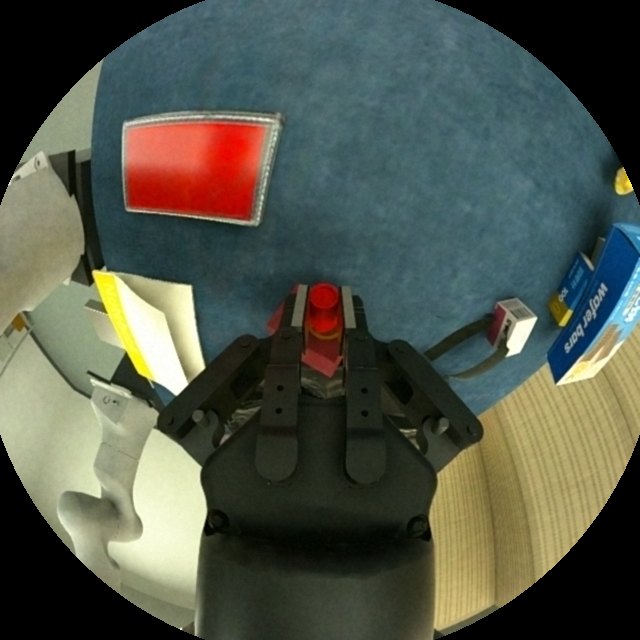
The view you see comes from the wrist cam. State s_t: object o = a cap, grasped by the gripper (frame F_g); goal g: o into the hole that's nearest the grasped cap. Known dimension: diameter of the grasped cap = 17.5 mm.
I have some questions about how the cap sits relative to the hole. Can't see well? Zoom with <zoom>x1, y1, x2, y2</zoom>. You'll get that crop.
<zoom>280, 270, 380, 370</zoom>
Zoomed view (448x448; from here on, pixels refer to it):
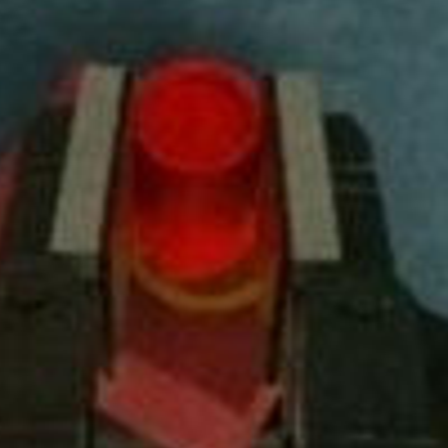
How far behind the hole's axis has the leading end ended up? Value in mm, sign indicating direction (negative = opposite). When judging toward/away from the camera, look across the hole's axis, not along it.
-3
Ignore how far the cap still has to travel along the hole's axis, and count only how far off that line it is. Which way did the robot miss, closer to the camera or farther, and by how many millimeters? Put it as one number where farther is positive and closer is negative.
-3 mm
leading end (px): (193, 227)
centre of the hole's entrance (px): (207, 231)
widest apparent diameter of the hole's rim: 141 px
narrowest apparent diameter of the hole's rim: 124 px
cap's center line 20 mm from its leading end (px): (195, 158)
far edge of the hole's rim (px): (211, 171)
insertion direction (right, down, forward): [-0.02, 0.47, 0.88]
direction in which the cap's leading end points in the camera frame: [-0.01, 0.47, 0.88]
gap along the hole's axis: 7 mm
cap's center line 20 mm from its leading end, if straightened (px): (197, 159)
